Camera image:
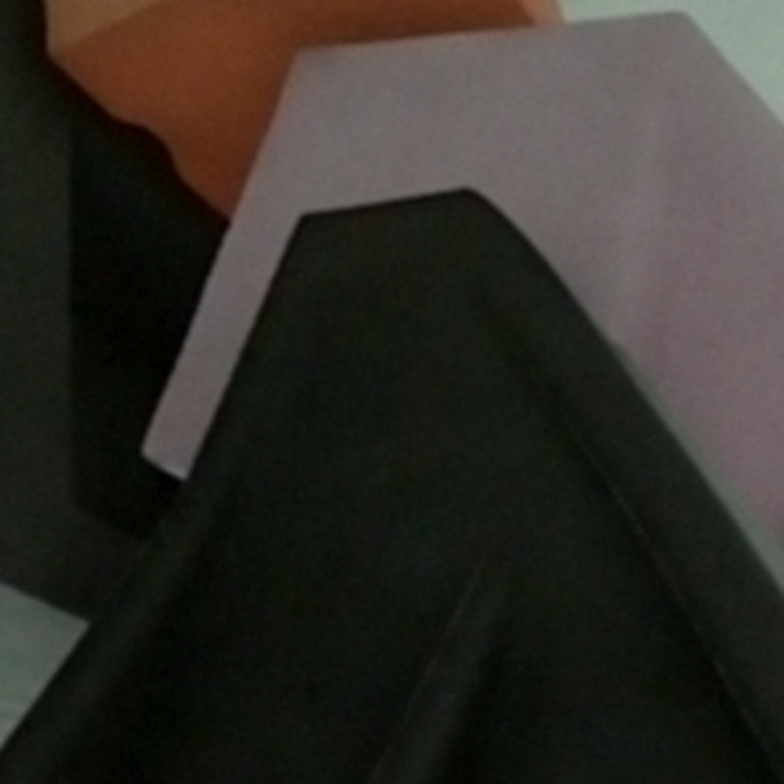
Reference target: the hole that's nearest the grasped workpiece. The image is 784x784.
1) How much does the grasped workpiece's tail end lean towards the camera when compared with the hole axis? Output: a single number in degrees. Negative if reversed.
26
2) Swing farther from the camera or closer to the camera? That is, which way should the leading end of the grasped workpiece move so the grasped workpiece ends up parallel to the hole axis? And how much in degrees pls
26° closer
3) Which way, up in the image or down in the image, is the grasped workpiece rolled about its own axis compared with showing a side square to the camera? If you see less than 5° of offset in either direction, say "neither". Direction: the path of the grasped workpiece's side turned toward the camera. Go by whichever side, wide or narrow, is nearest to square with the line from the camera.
Up
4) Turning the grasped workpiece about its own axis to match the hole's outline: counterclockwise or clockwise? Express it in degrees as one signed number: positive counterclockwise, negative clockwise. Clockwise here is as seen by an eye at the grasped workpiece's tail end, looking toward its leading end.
-1
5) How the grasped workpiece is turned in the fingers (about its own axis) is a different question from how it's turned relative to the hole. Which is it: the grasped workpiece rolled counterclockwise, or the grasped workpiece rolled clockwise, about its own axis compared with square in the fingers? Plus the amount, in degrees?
0°
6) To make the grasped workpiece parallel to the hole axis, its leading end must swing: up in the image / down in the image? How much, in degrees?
21° down
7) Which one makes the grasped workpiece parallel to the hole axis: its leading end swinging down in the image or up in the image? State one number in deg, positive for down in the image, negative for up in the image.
21
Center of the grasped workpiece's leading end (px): [362, 333]
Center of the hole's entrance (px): [207, 389]
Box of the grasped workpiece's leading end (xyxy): [131, 45, 533, 583]
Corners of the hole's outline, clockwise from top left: [70, 116], [299, 308], [344, 638], [70, 504]
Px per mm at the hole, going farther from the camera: 5.4
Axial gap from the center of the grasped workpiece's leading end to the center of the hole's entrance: 14.7 mm
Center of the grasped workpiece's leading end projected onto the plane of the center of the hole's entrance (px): [210, 394]
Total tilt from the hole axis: 33°
